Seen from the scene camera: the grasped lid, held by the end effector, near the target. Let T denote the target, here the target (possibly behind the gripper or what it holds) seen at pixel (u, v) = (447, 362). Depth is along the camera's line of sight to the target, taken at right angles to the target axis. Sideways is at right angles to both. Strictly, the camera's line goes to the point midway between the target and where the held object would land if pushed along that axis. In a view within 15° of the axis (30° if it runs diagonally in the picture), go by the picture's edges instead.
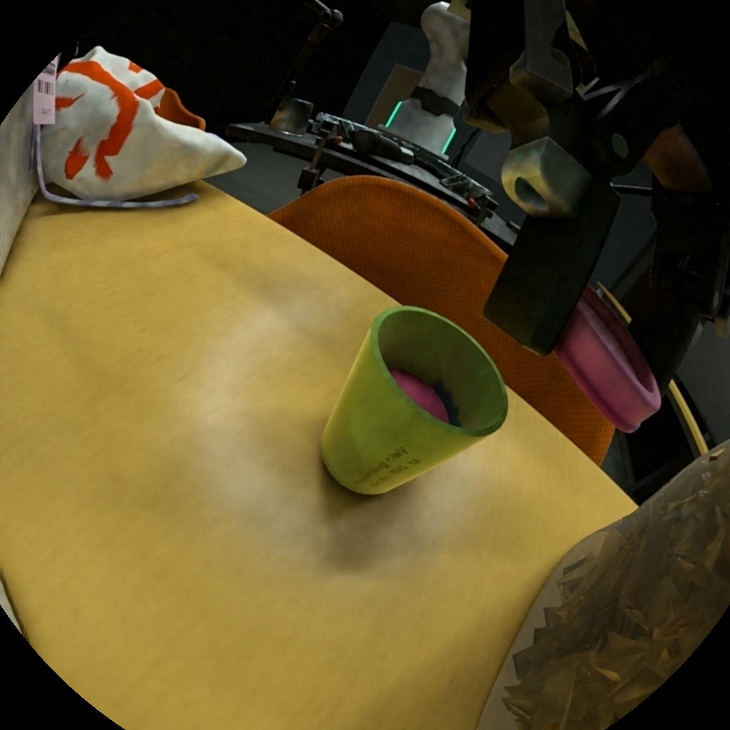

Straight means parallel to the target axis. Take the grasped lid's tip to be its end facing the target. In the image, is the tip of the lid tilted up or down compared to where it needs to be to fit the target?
up
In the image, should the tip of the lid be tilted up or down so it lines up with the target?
down
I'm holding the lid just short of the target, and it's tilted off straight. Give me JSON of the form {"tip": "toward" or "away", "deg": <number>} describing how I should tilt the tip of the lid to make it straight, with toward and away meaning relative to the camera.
{"tip": "toward", "deg": 4.0}
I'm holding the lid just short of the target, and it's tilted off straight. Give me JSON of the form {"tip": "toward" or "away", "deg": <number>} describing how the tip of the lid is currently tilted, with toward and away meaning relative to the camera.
{"tip": "away", "deg": 4.0}
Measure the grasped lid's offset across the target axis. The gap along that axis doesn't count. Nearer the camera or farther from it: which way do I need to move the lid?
Nearer the camera.
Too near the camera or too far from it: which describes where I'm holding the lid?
Too far from it.
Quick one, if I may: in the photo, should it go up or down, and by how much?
Up, 24.7 mm
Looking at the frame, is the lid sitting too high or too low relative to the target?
Too low
